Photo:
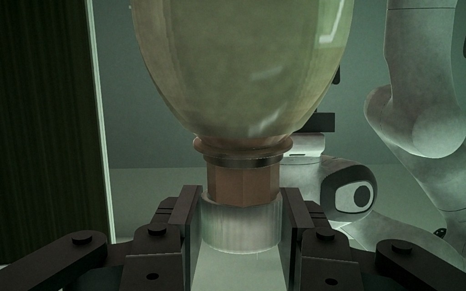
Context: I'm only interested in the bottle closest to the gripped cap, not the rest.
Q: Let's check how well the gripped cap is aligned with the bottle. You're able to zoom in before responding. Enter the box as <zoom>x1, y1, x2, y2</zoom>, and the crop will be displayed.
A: <zoom>170, 140, 300, 270</zoom>
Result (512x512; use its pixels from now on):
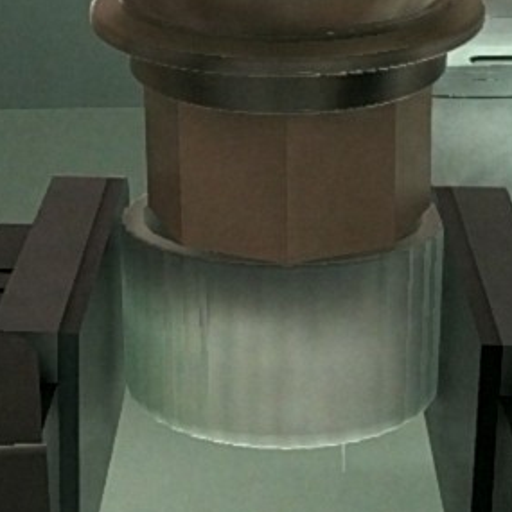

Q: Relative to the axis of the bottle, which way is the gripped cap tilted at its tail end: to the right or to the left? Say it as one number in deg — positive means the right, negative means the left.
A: -1

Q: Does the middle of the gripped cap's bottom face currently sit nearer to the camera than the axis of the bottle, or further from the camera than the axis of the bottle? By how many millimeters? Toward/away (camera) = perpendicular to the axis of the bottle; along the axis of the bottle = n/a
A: 6.7 mm further

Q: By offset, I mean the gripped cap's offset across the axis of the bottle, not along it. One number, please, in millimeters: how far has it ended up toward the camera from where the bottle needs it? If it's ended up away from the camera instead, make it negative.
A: -6.7 mm

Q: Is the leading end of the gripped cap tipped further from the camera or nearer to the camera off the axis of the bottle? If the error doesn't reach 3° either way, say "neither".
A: further

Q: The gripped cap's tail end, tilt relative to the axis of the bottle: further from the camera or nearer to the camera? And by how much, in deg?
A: 6° nearer

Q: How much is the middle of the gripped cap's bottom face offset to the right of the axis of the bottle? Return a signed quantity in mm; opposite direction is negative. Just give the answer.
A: -0.6

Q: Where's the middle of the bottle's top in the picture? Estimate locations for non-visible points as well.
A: [289, 205]

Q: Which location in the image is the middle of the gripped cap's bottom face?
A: [282, 214]

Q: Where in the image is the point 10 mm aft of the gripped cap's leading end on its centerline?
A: [282, 321]

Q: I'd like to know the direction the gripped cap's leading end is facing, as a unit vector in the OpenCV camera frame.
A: [0.00, -0.99, -0.17]

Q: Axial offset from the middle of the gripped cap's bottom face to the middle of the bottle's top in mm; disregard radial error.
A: 3.5 mm

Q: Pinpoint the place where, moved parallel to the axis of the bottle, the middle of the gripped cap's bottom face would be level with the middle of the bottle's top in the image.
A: [282, 176]

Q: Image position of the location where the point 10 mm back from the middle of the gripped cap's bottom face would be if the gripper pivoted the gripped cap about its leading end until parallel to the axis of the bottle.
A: [283, 316]
